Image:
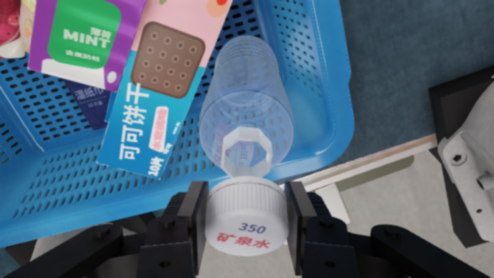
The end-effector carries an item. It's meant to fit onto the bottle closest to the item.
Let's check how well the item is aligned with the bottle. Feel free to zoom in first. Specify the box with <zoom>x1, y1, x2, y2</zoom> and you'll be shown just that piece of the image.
<zoom>170, 78, 370, 278</zoom>
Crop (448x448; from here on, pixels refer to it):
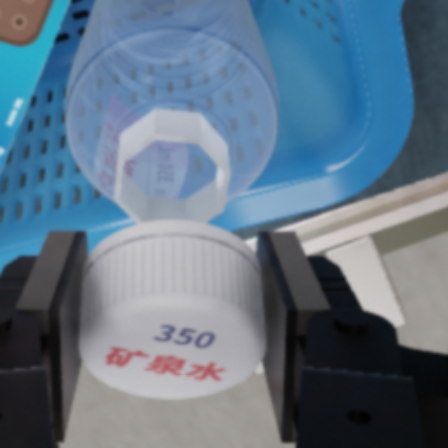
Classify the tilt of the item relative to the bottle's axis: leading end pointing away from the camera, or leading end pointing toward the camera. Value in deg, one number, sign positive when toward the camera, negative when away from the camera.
+17
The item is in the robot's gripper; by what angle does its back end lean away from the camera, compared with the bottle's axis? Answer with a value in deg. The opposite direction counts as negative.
+17
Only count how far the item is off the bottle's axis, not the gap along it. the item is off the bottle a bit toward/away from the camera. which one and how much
toward, 2.3 mm
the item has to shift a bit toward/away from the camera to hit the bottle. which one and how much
away, 2.3 mm
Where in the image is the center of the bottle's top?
(172, 186)
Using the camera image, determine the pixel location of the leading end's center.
(171, 275)
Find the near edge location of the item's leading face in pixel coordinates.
(171, 218)
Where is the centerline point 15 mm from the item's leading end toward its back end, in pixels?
(172, 346)
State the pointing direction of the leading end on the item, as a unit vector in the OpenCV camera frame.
[-0.01, -0.70, 0.72]
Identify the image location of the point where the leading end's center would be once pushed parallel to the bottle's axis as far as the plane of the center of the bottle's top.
(171, 177)
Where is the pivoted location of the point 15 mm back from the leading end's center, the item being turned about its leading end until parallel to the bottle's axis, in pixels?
(172, 329)
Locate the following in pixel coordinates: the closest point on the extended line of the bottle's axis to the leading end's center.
(172, 285)
